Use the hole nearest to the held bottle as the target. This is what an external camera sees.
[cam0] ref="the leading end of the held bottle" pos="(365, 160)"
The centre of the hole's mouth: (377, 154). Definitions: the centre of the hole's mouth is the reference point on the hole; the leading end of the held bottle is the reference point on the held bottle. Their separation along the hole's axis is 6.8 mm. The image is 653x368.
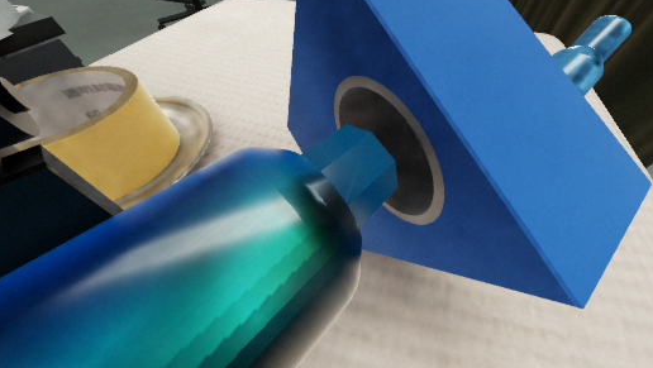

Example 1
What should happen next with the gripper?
Swing the held bottle's back end 8° up in the image and 8° farther from the camera, pivoting on its leading end. Shift the held bottle 4.7 mm farther from the camera. Then guide it straight in.
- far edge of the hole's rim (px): (356, 166)
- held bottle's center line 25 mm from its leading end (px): (292, 221)
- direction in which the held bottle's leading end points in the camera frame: [0.66, -0.50, 0.56]
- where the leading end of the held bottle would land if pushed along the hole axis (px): (383, 149)
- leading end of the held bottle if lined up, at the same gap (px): (360, 164)
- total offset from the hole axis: 4.7 mm
